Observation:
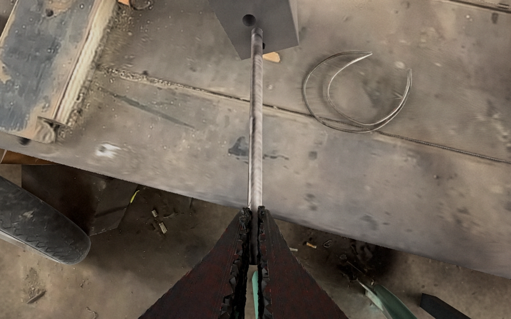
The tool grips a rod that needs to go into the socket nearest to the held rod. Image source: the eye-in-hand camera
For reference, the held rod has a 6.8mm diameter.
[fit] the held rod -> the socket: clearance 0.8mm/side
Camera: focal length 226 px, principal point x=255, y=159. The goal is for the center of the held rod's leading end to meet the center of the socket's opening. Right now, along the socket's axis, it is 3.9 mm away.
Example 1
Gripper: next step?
Move the rod 4.9 mm left and 4.6 mm towards the camera. Then push it straight in.
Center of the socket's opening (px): x=249, y=20
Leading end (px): x=257, y=32
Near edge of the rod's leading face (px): x=257, y=27
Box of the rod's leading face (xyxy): [251, 27, 262, 37]
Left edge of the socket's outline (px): x=242, y=20
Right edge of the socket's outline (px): x=256, y=20
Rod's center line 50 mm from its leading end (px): x=256, y=101
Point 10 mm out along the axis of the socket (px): x=248, y=33
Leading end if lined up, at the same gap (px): x=249, y=25
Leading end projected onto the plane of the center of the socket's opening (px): x=257, y=27
